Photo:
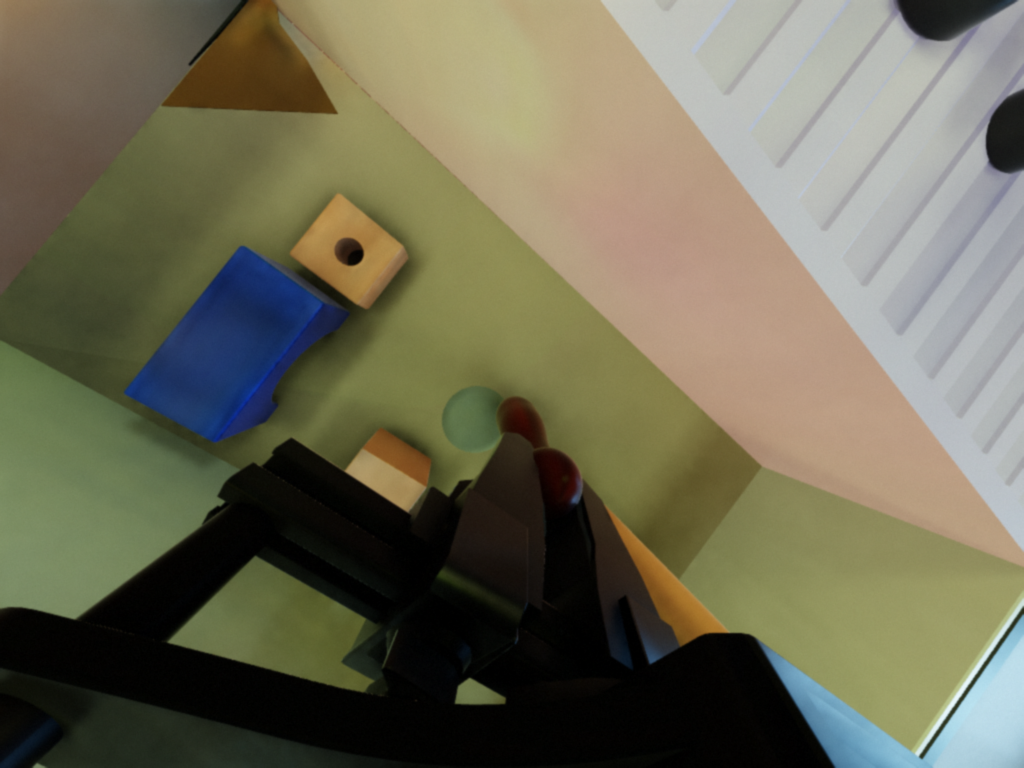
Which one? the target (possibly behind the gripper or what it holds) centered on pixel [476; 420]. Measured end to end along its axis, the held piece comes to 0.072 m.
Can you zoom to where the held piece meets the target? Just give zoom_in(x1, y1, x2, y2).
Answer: zoom_in(390, 310, 630, 550)
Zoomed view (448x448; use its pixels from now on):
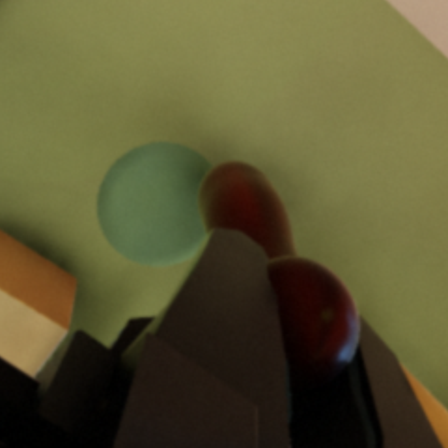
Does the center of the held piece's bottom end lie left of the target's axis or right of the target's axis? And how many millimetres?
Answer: right, 16.7 mm
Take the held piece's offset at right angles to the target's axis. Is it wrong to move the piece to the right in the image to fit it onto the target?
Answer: Yes
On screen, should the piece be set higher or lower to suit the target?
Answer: lower
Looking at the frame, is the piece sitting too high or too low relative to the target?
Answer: Too high
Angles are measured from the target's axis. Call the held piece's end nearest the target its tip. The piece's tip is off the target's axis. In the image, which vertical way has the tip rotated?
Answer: Up
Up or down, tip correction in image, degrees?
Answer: Down 4.2°
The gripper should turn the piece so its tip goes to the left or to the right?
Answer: So the tip goes to the left.
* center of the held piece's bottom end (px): (232, 192)
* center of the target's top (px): (162, 205)
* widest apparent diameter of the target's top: 129 px
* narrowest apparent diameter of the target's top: 123 px
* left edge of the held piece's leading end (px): (197, 193)
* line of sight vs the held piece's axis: 18.9°
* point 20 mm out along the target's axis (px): (169, 226)
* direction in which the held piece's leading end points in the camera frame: [-0.14, -0.20, 0.97]
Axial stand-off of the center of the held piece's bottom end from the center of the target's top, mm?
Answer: Unclear when looking along the axis: probably 3 to 19 mm. A side view would settle it.
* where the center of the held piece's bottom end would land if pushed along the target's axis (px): (223, 183)
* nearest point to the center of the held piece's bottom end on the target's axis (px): (166, 216)
